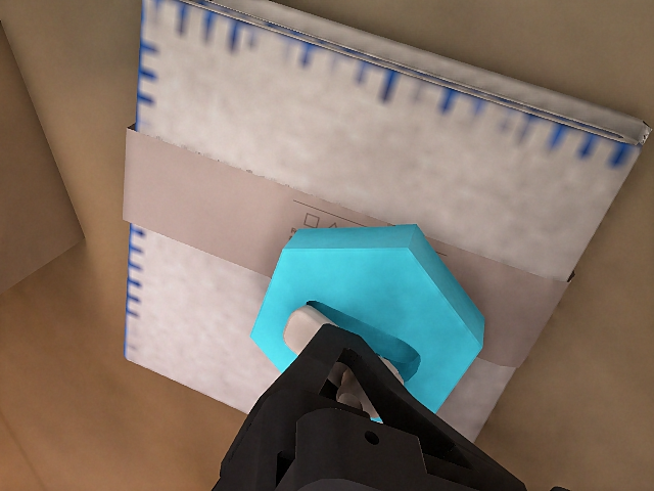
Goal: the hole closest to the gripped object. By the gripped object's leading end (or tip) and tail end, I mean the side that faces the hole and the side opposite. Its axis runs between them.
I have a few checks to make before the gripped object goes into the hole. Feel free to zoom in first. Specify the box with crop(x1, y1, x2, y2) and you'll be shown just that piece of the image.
crop(230, 210, 450, 430)
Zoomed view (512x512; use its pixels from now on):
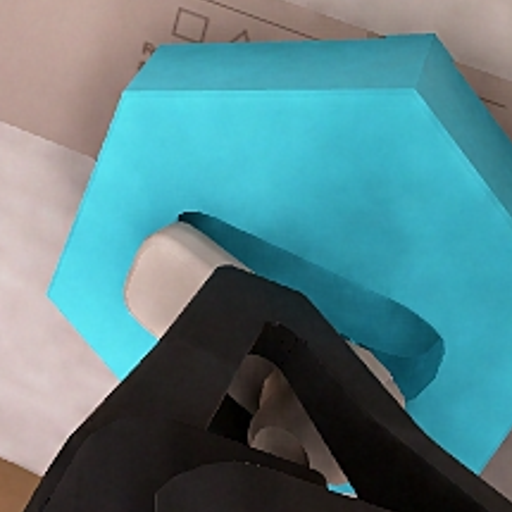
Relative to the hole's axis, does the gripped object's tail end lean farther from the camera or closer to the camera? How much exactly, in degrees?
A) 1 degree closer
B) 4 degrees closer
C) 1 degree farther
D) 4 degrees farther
B
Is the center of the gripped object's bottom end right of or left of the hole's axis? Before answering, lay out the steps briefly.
Leading end at (274, 337), hole at (297, 309)
Gap along the axis ≈ 8.6 mm
Pushed straight in, it lands at (288, 303)
Its miss has a component of 10.5 px left
Scale that way ≈ 6.48 px/mm
Offset = 10.5 / 6.48 = 1.6 mm
=> Left
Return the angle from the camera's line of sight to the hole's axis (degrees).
40
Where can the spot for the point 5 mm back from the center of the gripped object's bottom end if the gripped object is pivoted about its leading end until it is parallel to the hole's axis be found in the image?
(265, 358)
